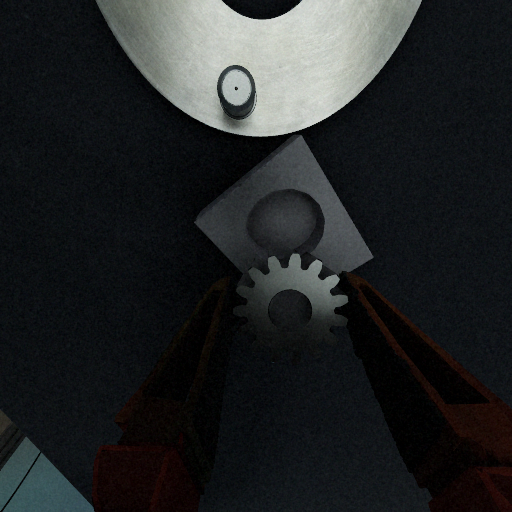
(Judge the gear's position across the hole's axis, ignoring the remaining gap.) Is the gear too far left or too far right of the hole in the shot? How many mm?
Left, 9.7 mm
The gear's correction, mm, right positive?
9.7 mm
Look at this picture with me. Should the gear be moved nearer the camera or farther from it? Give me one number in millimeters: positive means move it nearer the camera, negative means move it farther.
+17.4 mm
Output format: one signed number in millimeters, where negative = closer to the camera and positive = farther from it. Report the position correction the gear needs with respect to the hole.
-17.4
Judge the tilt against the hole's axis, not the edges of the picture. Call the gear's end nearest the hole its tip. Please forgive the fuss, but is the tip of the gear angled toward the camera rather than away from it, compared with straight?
No
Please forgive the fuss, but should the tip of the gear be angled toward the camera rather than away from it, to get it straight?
Yes
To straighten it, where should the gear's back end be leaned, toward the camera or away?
It should be leaned away from the camera.
